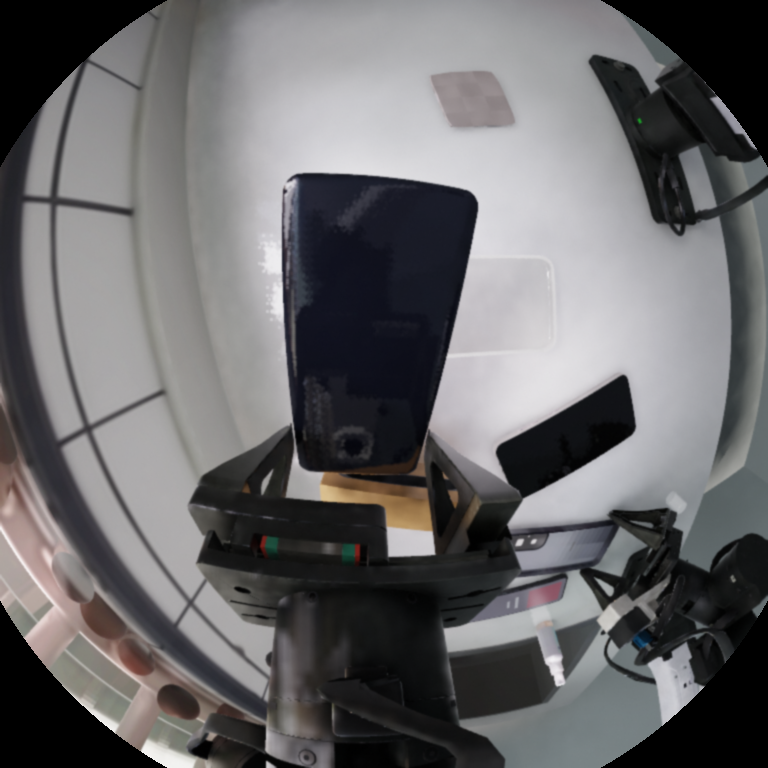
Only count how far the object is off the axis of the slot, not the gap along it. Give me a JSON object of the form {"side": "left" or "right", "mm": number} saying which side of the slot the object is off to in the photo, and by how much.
{"side": "left", "mm": 30}
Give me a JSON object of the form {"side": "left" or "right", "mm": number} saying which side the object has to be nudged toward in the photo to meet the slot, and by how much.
{"side": "right", "mm": 30}
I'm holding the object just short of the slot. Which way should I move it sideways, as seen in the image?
Right.
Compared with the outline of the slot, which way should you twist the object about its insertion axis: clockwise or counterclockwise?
Twist it clockwise.
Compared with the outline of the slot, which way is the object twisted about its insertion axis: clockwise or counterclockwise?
It's twisted counterclockwise.
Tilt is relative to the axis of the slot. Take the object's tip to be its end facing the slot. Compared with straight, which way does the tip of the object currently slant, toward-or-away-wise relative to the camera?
Away from the camera
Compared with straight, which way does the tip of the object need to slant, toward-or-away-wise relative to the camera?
Toward the camera
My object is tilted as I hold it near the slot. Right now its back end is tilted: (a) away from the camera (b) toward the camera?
b
